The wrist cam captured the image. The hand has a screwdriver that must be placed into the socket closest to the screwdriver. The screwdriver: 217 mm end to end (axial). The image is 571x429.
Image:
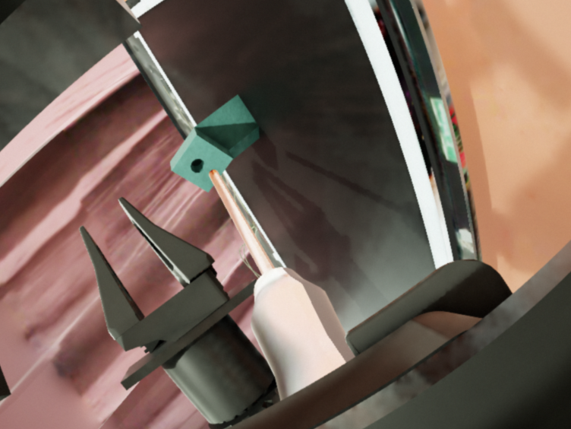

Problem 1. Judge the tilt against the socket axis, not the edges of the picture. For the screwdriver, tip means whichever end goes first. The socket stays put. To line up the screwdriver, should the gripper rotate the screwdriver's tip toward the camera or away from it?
Rotate the tip 5.7° away from the camera.

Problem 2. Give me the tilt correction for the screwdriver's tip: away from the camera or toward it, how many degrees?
Away from the camera, 5.7°

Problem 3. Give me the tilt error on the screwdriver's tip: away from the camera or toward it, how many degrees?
Toward the camera, 5.7°

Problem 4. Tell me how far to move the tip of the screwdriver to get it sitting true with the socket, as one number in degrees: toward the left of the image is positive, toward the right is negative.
-1.5°

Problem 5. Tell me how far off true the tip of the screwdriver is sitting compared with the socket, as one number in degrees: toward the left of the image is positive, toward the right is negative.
1.5°

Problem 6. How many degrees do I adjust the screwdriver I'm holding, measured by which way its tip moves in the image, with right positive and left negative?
1.5°

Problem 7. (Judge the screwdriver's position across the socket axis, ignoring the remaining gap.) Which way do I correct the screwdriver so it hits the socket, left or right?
left

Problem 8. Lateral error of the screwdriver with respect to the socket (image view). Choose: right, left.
Right

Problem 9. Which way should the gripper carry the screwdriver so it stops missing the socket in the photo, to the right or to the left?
It should carry it to the left.
